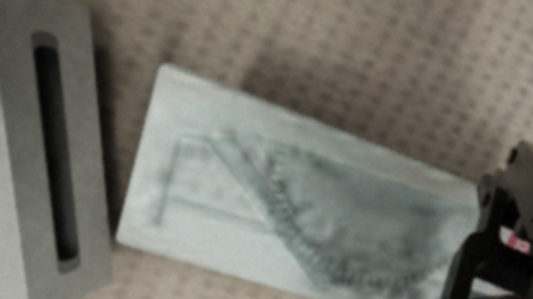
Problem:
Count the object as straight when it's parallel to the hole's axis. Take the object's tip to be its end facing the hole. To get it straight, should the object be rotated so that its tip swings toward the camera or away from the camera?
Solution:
Away from the camera

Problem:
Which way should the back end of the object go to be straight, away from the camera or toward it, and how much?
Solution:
Toward the camera, 22.5 degrees.

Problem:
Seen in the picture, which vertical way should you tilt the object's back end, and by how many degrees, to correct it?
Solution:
Up, 13.8°

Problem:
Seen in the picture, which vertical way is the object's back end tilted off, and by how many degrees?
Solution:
Down, 13.8°

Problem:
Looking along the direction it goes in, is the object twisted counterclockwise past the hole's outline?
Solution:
Yes.

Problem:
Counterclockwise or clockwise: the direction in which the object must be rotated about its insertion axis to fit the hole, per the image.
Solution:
clockwise

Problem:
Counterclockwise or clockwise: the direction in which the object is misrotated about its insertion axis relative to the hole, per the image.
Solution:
counterclockwise

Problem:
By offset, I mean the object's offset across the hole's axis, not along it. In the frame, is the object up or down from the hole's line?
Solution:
It's up from the line in the frame.

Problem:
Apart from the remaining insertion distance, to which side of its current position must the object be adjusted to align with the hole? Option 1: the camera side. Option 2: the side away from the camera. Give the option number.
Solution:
1
